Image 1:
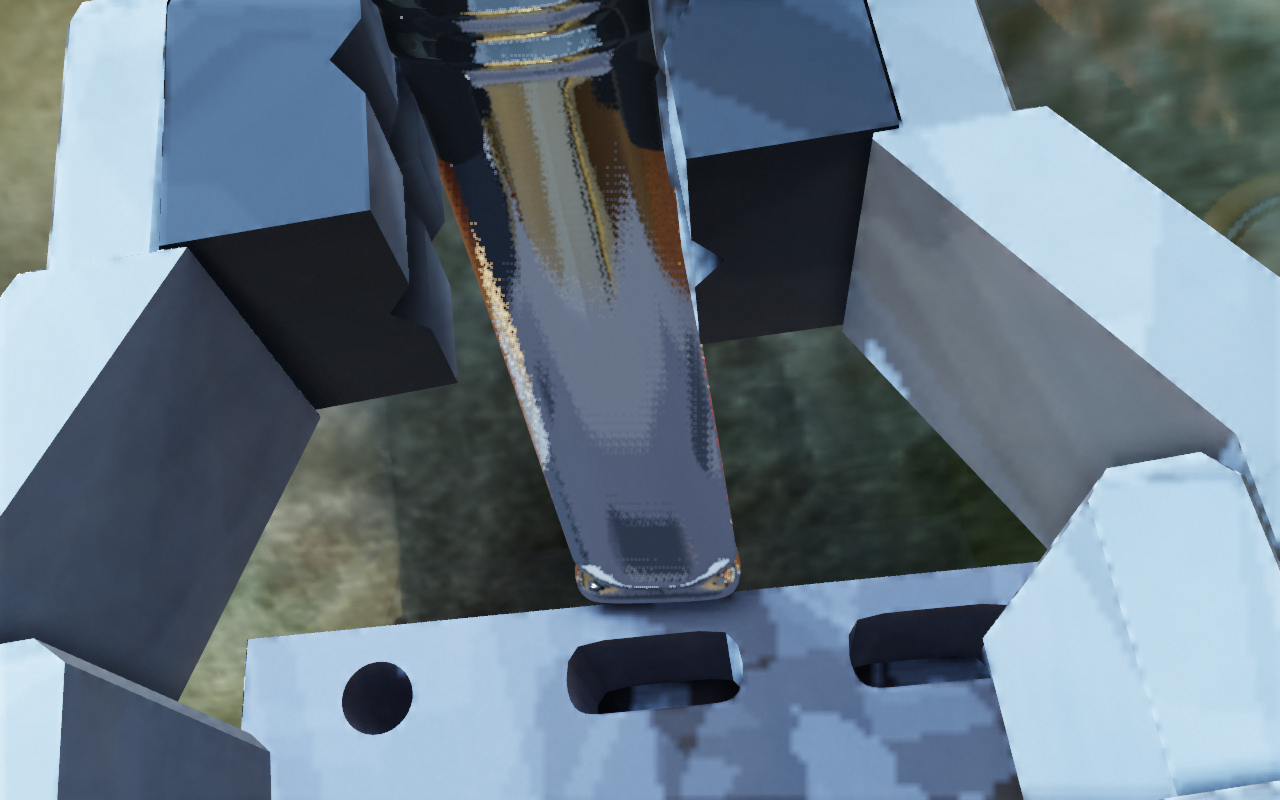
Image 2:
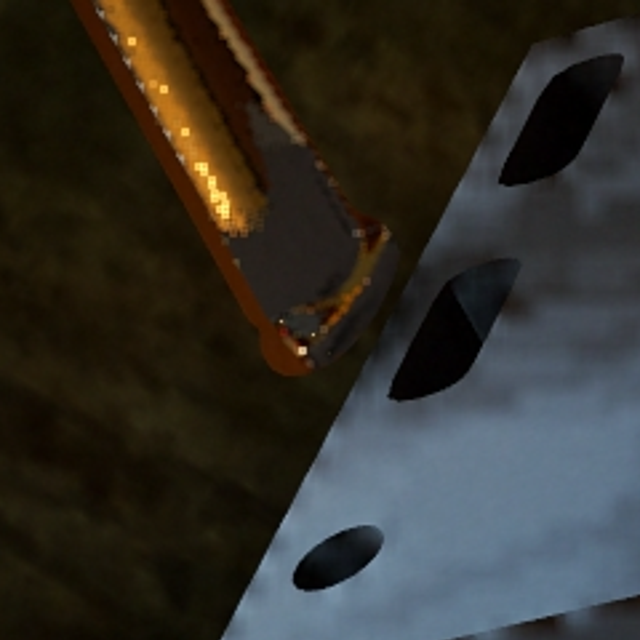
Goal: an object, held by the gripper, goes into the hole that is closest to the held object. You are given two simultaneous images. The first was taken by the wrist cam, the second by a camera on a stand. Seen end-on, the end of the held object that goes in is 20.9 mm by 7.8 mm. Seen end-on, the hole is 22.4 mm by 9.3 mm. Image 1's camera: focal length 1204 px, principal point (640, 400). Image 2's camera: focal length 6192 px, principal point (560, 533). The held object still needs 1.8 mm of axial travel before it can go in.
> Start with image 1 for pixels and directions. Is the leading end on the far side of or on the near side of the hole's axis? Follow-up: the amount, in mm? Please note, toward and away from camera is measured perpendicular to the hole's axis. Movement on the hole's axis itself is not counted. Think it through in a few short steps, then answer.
Image 1: leading end at (660, 576), hole at (654, 671)
Image 2: leading end at (348, 329), hole at (454, 328)
Let g be the gap along the axis, d the offset away from image 1's camera, and s the offset to the right in image 1
s ≈ 4.8 mm
In image 1 it looks 10.6 mm out along the axis: 0.23 g + 0.97 d - 0.06 s = 10.6
In image 2 it looks 5.0 mm out along the axis: 0.91 g + 0.13 d + 0.4 s = 5.0
Solving: g = 1.8 mm, d = 10.8 mm
=> Far side, 10.8 mm
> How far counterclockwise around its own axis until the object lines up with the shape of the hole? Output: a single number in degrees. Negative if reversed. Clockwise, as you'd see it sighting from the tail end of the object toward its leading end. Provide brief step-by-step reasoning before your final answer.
Across its leading end, its midline runs from (589, 579) to (732, 574)
Matched to the hole, that would run from (589, 583) to (731, 570)
So it's rolled about 3° clockwise
=> 3
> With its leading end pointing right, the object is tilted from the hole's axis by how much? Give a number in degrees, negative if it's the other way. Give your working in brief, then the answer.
Leading end at (660, 576)
50 mm back along its center line: (619, 415)
If it were straight, that would be at (612, 417)
The difference has a component of 7.7 px right
At about 10.95 px/mm, that's 7.7 / 10.95 = 0.7 mm
Its tail end leans asin(0.7 / 50) = 1° that way, so its leading end points left
=> -1
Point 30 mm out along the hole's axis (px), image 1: (626, 607)
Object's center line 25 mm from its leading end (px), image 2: (225, 115)
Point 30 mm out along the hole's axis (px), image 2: (306, 70)
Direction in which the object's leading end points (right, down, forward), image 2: [0.44, 0.78, 0.44]
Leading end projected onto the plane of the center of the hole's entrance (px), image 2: (357, 344)
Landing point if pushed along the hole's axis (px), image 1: (661, 581)
